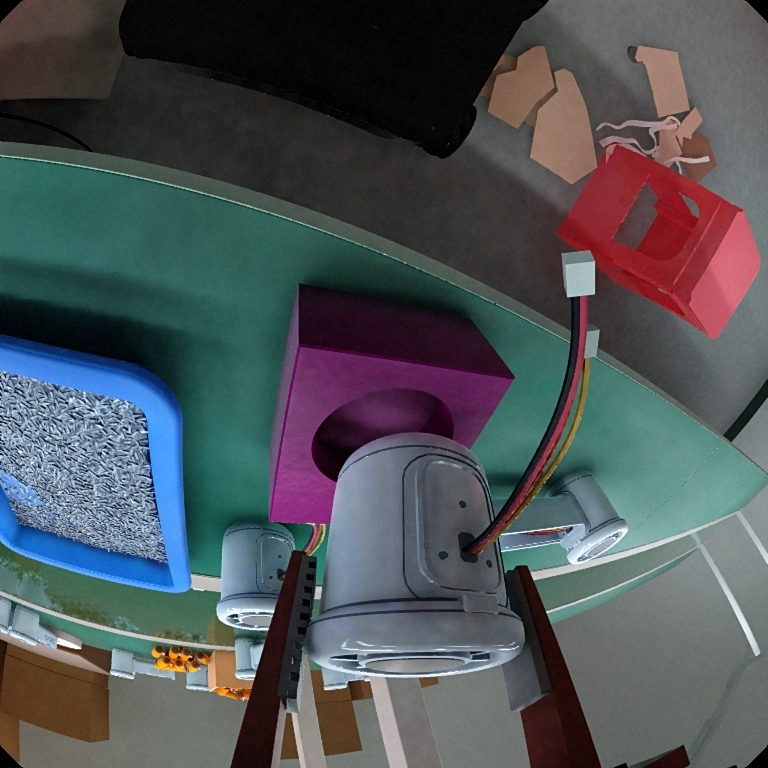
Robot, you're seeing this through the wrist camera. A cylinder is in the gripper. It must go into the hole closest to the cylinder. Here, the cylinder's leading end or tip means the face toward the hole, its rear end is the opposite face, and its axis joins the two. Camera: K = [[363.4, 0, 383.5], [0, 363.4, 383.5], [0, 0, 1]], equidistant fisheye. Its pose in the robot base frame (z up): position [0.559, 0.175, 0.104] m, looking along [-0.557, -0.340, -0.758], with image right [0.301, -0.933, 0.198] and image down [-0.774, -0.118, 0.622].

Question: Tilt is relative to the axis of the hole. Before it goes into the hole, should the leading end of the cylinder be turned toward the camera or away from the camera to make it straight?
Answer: toward

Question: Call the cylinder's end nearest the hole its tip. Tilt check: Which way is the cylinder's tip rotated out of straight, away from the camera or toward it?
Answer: The tip is rotated 5° away from the camera.

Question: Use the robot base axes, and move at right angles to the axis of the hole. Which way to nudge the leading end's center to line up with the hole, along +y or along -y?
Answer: +y

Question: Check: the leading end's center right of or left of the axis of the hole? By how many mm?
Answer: 6 mm right

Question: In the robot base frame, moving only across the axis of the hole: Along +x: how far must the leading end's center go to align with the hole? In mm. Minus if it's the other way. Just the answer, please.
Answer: +3

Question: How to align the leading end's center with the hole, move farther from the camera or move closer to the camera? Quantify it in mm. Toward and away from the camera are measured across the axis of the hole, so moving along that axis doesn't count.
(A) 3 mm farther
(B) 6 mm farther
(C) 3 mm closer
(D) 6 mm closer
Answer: D

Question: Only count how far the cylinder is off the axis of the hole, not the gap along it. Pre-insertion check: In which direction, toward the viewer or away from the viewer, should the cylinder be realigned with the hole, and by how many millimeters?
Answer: Toward the viewer, 6 mm

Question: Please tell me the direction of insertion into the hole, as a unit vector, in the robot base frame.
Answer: [0.00, 0.00, -1.00]

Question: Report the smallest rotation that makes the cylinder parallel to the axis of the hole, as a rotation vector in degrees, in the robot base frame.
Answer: [13, 2, 0]

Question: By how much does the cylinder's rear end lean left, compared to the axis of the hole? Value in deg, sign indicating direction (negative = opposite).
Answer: +12

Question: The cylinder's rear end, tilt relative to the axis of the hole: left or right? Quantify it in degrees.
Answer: 12° left
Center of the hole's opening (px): [384, 445]
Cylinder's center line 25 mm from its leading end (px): [413, 541]
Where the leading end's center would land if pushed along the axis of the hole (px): [403, 451]
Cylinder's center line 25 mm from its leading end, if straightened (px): [431, 541]
